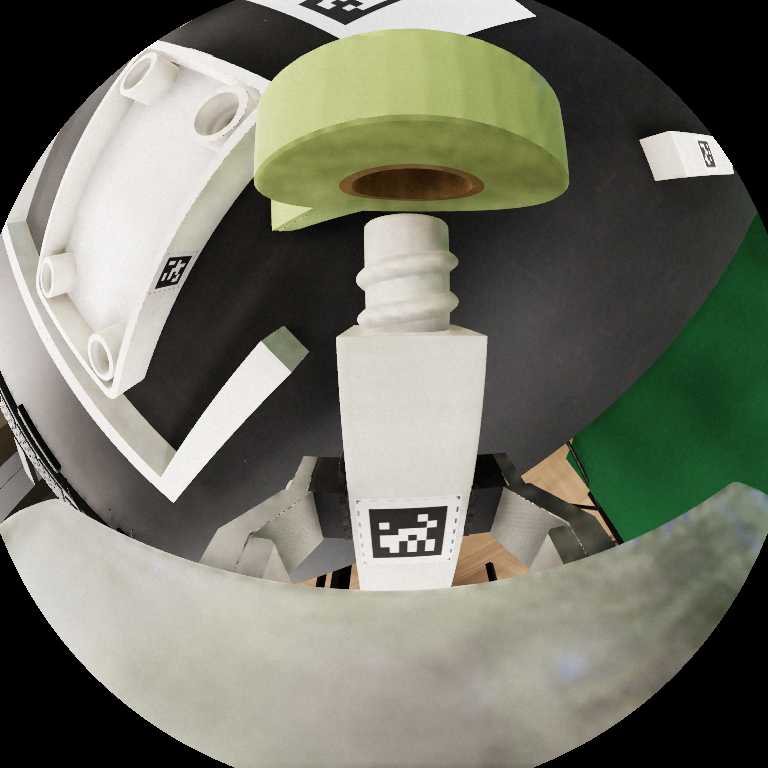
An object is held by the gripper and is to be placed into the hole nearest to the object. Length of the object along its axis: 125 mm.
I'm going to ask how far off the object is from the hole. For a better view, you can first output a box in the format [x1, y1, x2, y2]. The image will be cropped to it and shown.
[240, 70, 700, 530]
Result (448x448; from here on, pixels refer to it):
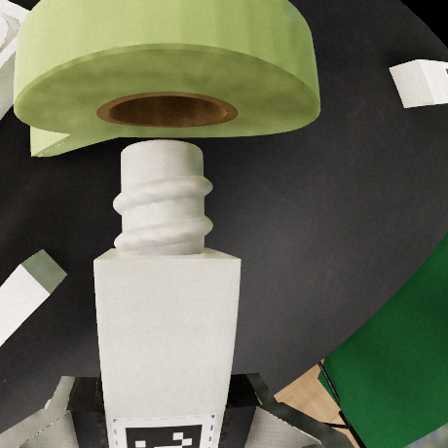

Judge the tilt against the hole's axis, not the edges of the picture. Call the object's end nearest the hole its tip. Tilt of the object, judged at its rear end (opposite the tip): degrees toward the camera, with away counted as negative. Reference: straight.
8°

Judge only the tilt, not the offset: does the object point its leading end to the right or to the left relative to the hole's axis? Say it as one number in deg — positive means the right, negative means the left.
-1

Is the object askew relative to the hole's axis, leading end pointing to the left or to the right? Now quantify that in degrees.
1° left

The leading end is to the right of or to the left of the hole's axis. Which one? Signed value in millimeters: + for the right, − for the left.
-1.5

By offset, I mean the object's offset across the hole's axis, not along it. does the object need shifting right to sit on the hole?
yes

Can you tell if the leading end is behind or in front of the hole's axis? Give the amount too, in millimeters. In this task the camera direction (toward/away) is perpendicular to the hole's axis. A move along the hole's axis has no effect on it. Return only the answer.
0.2 mm behind

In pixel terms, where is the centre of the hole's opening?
[167, 113]

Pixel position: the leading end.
[161, 150]

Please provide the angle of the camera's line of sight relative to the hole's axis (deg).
75

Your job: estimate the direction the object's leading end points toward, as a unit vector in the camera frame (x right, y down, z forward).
[-0.02, -0.96, -0.28]

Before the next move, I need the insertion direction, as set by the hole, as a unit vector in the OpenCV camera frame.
[-0.02, -0.91, -0.41]

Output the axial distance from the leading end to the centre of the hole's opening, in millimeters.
9.9

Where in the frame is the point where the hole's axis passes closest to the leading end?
[168, 150]

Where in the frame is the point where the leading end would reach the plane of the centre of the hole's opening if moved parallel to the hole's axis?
[161, 113]
